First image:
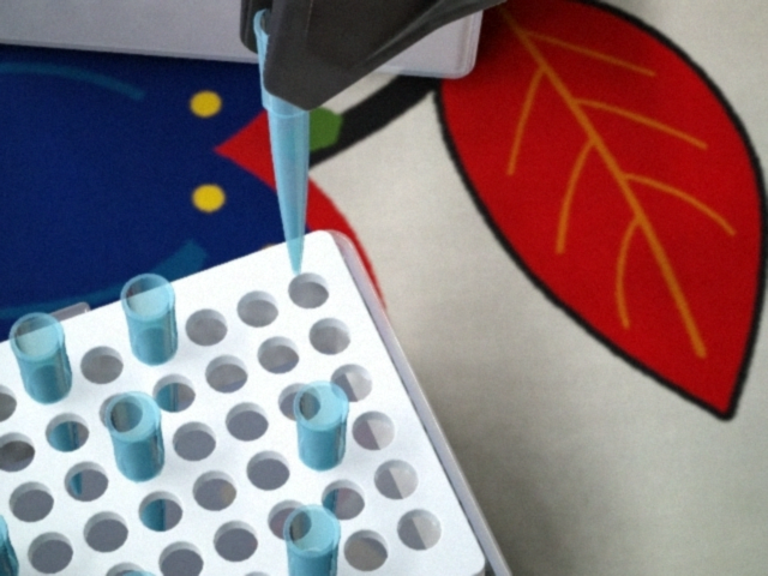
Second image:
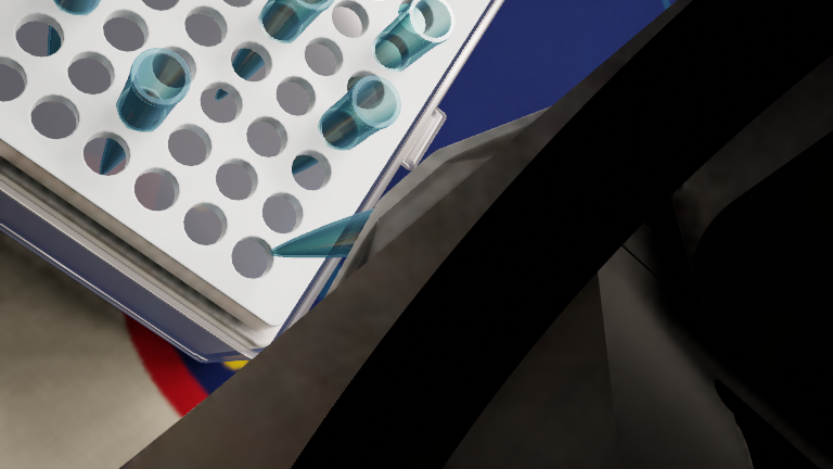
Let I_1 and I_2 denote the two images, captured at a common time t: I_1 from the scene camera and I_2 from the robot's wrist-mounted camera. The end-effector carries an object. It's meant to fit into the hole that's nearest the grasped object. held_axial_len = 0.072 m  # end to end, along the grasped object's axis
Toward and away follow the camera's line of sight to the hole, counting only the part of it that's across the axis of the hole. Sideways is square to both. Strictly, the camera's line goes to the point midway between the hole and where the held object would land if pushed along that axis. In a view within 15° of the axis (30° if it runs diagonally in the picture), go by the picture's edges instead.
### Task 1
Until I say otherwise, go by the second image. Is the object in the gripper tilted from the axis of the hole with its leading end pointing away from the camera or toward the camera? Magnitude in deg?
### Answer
1.6° toward
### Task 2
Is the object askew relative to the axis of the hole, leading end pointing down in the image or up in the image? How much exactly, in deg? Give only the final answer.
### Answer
5.6° up
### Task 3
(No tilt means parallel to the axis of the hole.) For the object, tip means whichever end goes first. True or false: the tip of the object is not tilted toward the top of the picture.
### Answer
False
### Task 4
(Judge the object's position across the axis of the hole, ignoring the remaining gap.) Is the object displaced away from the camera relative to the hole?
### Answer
Yes
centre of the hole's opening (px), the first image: (309, 290)
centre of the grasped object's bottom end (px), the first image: (296, 272)
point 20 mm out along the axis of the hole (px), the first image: (308, 238)
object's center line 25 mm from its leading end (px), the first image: (292, 193)
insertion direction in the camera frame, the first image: [-0.03, 0.47, 0.88]
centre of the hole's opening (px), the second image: (252, 257)
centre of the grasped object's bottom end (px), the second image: (274, 252)
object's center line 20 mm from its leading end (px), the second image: (317, 243)
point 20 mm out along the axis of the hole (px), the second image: (284, 240)
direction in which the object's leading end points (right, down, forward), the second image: [-0.48, 0.09, 0.87]
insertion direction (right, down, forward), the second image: [-0.42, 0.16, 0.90]
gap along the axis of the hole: 5 mm
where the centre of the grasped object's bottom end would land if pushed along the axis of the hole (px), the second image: (266, 256)
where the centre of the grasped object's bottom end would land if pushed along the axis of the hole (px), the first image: (296, 284)
